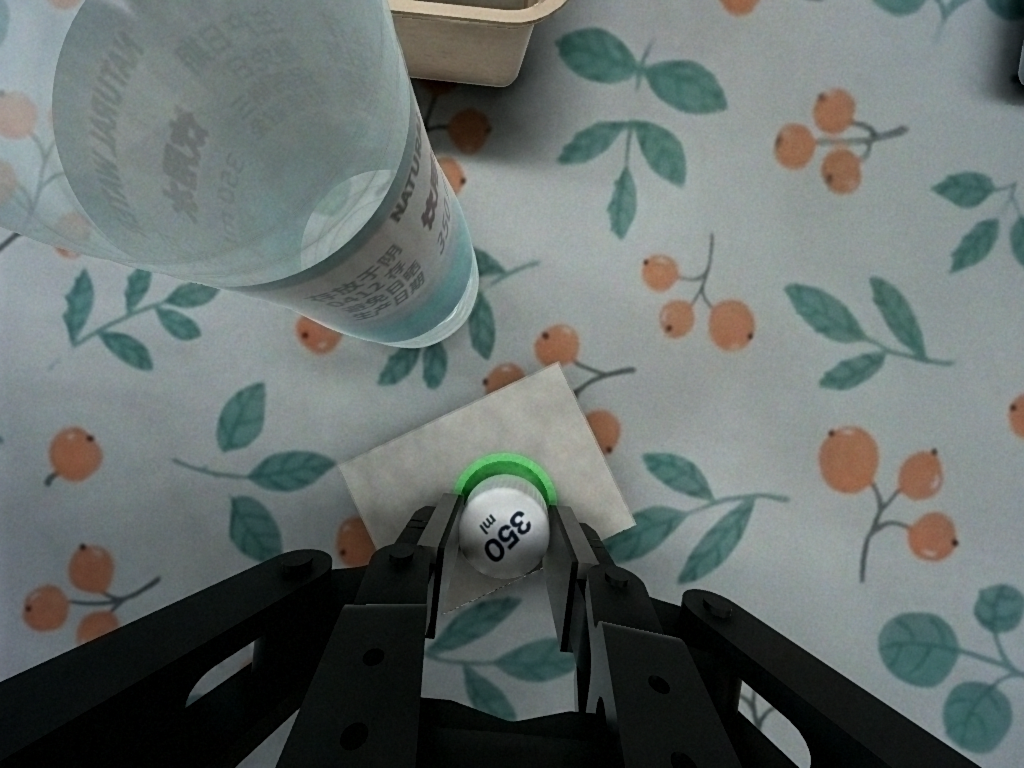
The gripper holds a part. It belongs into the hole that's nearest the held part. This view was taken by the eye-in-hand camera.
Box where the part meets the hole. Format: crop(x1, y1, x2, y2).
crop(440, 420, 610, 590)
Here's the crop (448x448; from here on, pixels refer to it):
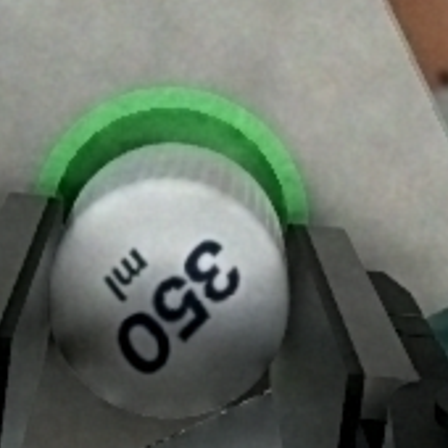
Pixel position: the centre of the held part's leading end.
(173, 250)
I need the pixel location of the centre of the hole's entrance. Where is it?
(169, 226)
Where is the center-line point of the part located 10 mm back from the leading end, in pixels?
(169, 285)
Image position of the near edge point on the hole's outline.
(180, 107)
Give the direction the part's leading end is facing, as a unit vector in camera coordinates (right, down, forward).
[0.03, -0.04, 1.00]
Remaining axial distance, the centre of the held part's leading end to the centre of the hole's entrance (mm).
2.3 mm
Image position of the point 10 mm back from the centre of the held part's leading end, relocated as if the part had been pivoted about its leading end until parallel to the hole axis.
(170, 282)
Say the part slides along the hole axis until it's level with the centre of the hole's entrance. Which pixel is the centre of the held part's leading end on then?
(173, 244)
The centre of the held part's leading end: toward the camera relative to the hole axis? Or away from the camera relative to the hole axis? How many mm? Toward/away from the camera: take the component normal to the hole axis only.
Away, 2.4 mm
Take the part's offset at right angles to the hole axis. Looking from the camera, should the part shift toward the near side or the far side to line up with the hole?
Near side
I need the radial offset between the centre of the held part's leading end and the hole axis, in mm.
2.6 mm
